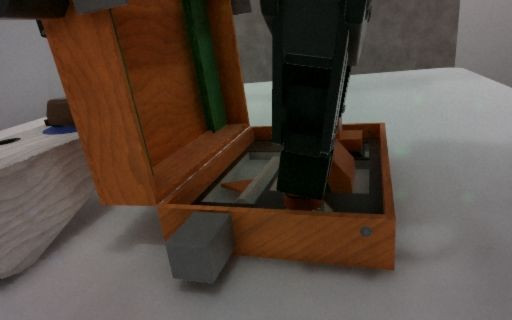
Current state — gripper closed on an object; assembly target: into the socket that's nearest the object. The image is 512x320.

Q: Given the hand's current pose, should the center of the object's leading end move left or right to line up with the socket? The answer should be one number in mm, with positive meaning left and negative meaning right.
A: -1.6

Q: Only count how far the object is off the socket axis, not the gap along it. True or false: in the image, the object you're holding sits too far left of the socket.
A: True

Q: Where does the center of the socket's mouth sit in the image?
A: [308, 208]

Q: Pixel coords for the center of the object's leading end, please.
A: [304, 204]

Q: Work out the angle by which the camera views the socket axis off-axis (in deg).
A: 61.5 degrees

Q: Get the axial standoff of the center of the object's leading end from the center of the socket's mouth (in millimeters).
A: 1.0 mm

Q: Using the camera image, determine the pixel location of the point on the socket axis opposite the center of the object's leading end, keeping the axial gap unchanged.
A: [308, 206]
